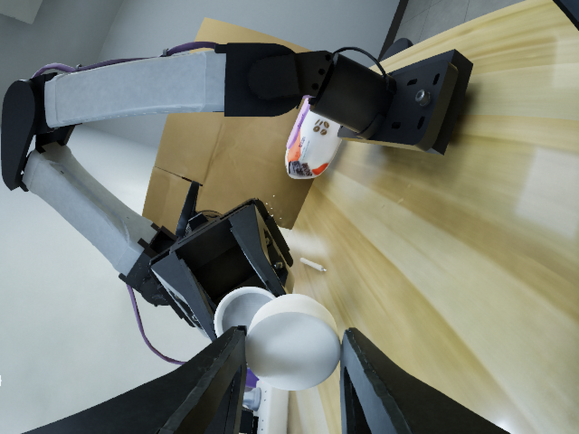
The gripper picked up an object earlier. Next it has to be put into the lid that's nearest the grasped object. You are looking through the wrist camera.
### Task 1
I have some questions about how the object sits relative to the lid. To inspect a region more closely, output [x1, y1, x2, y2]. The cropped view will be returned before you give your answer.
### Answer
[170, 174, 430, 434]
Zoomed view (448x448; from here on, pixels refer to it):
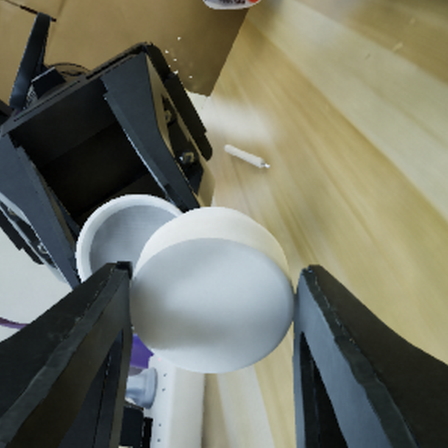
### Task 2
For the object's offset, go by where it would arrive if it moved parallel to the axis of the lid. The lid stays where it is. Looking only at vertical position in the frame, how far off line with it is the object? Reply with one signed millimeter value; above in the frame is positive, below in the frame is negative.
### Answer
-1.7 mm
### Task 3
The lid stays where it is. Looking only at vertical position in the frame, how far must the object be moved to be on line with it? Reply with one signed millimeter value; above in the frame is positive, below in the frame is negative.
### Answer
+1.7 mm
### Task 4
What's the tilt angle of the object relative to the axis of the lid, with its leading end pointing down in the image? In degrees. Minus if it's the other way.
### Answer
-29
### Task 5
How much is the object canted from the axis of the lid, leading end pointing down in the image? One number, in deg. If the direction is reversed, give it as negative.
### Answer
-29
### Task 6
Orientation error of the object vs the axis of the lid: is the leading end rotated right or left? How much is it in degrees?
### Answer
2° right
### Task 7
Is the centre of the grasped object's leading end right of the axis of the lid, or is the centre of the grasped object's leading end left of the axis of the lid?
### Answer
Right
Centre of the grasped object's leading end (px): (214, 261)
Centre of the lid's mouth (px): (137, 255)
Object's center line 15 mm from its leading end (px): (211, 290)
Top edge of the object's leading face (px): (212, 206)
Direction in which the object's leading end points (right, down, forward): [0.05, -0.06, 1.00]
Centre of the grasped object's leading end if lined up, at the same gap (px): (131, 253)
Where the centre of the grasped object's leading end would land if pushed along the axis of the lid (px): (214, 262)
